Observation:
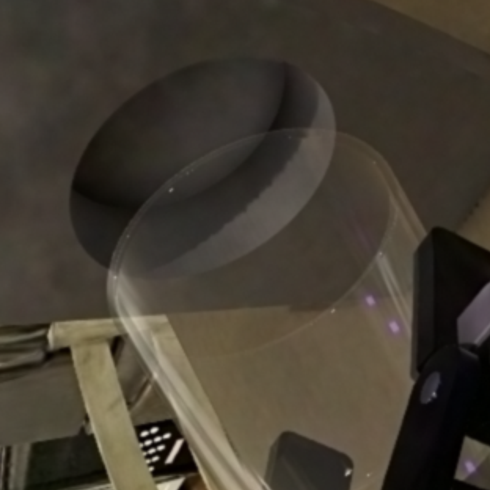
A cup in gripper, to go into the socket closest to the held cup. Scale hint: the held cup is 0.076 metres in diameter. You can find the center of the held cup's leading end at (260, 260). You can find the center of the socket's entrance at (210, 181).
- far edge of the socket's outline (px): (252, 250)
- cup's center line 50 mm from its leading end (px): (361, 432)
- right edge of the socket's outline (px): (333, 110)
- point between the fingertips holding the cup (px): (385, 350)
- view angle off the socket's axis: 48 degrees
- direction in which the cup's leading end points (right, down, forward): [-0.45, -0.70, 0.55]
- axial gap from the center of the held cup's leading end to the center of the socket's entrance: 30.9 mm
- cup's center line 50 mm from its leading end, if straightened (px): (368, 435)

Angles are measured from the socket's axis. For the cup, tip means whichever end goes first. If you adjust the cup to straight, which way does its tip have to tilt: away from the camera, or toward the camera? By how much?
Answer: Toward the camera, 5 degrees

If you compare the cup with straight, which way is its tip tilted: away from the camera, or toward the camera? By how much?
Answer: Away from the camera, 5 degrees
